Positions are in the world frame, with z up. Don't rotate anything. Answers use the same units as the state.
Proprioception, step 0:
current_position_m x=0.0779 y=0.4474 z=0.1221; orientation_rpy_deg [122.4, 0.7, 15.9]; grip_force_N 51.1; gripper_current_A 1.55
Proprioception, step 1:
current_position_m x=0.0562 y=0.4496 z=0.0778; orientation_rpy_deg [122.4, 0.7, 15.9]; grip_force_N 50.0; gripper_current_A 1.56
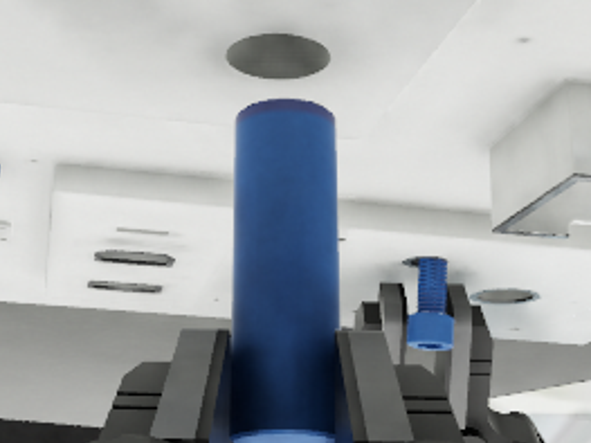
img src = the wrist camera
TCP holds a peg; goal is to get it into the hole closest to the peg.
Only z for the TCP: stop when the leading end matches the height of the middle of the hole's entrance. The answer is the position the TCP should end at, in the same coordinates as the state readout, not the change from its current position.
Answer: x=0.0562 y=0.4496 z=0.0671

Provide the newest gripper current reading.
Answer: 1.56 A

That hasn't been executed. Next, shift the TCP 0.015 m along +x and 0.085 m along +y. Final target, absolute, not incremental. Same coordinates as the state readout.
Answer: x=0.0712 y=0.5346 z=0.0778
